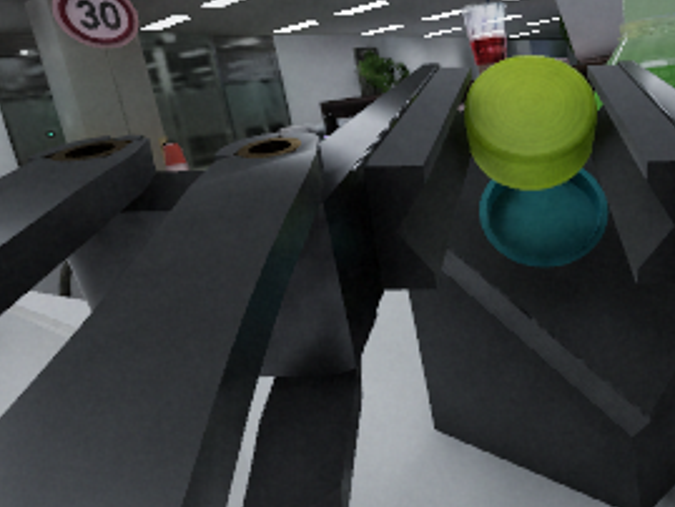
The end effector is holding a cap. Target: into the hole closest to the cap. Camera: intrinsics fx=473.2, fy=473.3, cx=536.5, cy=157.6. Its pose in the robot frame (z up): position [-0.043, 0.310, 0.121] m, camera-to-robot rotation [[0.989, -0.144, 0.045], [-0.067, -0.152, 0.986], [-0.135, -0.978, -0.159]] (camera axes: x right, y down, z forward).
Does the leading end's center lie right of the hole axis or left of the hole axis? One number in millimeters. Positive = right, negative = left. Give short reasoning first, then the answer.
Leading end at (531, 134), hole at (543, 207)
Gap along the axis ≈ 31.1 mm
Pushed straight in, it lands at (531, 202)
Its miss has a component of 12.6 px left
Scale that way ≈ 3.38 px/mm
Offset = 12.6 / 3.38 = 3.7 mm
Answer: -3.7

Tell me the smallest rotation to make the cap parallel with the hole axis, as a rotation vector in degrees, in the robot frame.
[-8, 1, 1]

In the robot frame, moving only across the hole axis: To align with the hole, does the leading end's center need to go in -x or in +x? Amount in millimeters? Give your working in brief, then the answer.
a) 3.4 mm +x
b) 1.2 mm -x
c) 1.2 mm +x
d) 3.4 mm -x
Move right ≈ 3.7 mm, along [0.99, -0.07, -0.15]
Move away from the camera ≈ -1.6 mm, along [0.16, 0.72, 0.67]
x: 3.7 × 0.99 + -1.6 × 0.16 = 3.4 mm
Answer: a

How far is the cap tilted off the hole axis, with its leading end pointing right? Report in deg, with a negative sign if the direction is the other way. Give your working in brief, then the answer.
Leading end at (531, 134)
10 mm back along its center line: (530, 110)
If it were straight, that would be at (531, 105)
The difference has a component of 0.2 px left
At about 4.4 px/mm, that's 0.2 / 4.4 = 0.0 mm
Its tail end leans asin(0.0 / 10) = 0° that way
Answer: 0

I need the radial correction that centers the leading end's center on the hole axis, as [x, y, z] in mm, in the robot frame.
[3.4, -1.4, -1.6]

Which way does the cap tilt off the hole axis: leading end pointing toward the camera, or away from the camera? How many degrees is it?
Away, 8 deg

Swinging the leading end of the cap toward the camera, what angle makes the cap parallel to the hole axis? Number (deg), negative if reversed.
8

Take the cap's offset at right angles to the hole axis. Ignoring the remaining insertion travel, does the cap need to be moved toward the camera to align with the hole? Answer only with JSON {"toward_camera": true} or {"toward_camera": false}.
{"toward_camera": true}
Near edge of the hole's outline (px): (543, 260)
